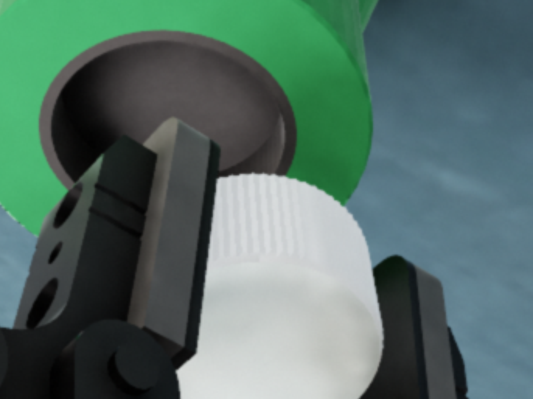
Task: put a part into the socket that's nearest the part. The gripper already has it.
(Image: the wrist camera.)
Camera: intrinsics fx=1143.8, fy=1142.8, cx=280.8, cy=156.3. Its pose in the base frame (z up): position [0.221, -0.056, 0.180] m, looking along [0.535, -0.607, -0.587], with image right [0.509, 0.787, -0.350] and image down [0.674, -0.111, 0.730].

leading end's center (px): (250, 269)
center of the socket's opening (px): (168, 137)
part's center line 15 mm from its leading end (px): (256, 344)
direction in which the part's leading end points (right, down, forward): [-0.07, -0.55, 0.83]

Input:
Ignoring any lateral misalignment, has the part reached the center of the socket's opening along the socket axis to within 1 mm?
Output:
no
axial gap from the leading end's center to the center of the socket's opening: 21.9 mm
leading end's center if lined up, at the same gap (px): (159, 239)
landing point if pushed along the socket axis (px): (251, 167)

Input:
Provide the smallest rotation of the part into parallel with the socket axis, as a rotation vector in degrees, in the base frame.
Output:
[6, 3, -2]

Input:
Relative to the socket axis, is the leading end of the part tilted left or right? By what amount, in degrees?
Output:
left, 3°

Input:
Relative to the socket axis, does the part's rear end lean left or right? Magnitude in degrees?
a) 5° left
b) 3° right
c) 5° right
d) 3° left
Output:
b

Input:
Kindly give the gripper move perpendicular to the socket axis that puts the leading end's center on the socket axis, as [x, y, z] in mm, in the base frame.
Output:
[-11.4, -6.7, 3.4]

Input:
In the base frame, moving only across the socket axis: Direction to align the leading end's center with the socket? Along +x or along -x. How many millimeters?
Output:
-x, 11.4 mm

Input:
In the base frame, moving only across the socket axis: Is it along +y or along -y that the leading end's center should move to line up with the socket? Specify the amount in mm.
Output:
-y, 6.7 mm

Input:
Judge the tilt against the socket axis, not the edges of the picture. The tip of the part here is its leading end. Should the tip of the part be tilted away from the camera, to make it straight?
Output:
No

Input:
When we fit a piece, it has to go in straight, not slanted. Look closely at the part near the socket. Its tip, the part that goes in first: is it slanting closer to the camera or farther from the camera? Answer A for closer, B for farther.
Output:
B

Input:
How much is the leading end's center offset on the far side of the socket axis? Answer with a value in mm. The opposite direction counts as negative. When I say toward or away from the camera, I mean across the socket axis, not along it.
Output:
5.0

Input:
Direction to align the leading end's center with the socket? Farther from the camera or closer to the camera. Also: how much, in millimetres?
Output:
closer, 5.0 mm

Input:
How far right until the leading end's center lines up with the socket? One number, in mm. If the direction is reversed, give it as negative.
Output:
-12.7
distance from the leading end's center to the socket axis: 13.7 mm
